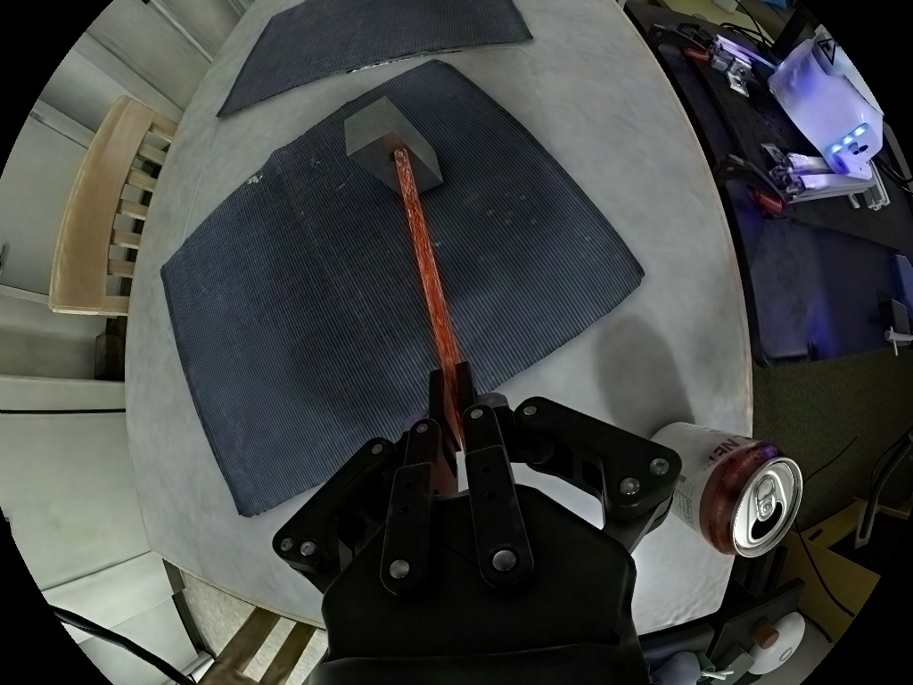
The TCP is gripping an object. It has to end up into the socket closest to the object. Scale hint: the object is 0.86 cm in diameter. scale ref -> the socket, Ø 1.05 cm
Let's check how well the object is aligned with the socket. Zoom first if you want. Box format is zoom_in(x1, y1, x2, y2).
zoom_in(360, 110, 460, 210)
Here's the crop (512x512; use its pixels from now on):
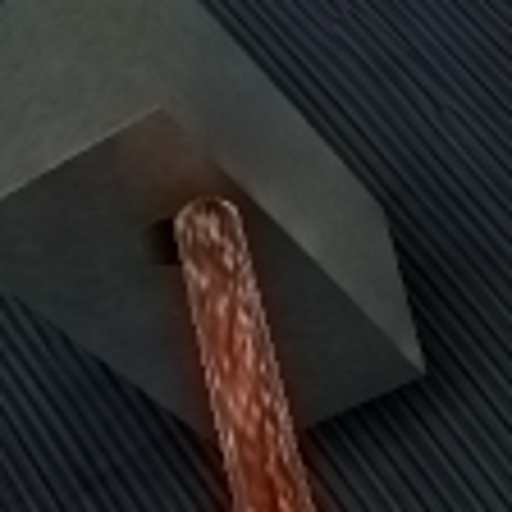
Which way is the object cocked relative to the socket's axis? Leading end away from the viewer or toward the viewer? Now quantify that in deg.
Away, 9°
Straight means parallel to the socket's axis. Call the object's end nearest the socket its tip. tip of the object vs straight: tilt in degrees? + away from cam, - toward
+9°
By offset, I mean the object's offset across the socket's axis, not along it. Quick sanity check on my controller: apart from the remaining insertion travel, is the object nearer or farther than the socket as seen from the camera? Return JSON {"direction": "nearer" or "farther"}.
{"direction": "nearer"}
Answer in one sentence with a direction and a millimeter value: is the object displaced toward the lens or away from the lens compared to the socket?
It is displaced 6.1 mm toward the lens.
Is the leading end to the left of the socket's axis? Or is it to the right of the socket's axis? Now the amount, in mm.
Right, 4.7 mm
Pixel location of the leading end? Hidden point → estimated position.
(206, 220)
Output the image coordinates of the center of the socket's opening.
(174, 241)
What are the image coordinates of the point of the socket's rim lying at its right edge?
(212, 233)
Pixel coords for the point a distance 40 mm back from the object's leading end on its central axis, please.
(253, 422)
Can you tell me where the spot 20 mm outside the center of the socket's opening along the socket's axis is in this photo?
(195, 349)
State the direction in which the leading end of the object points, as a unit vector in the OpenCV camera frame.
[-0.24, -0.93, 0.28]
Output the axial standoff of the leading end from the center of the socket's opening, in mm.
2.6 mm
